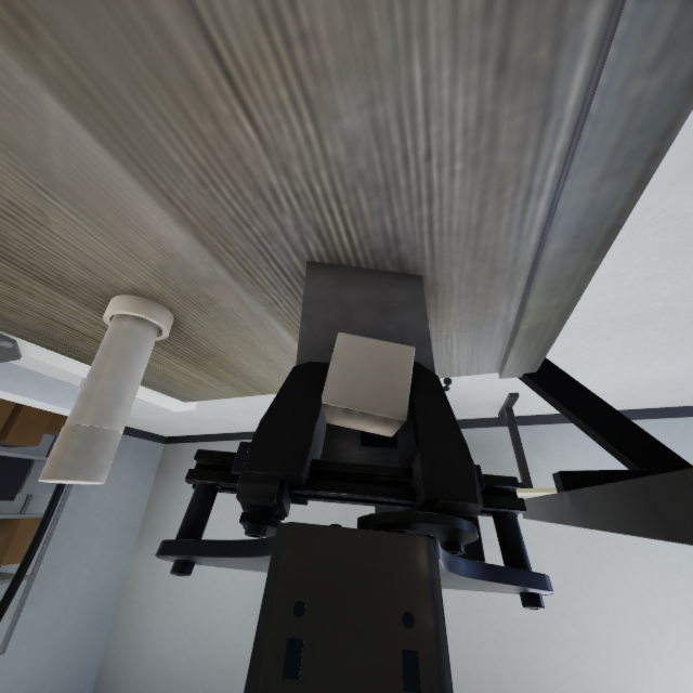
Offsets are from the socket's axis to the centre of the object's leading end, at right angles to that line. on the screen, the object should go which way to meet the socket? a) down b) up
a
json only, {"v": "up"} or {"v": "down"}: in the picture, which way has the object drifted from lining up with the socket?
{"v": "up"}
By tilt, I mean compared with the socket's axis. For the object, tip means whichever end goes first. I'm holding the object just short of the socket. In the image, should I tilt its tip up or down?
Down
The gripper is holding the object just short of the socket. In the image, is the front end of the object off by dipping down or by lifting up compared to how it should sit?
up
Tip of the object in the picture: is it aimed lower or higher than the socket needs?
higher
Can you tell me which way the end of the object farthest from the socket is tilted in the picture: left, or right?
Left
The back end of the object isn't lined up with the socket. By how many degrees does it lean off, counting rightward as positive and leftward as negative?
-7.5°
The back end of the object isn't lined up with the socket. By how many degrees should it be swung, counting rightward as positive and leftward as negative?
+7.5°
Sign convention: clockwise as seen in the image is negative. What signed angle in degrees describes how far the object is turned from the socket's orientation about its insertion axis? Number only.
-10.6
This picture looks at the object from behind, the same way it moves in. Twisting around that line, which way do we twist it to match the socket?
Counterclockwise.
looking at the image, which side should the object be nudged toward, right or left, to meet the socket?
right
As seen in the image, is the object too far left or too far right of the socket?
Too far left
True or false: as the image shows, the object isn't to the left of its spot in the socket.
False
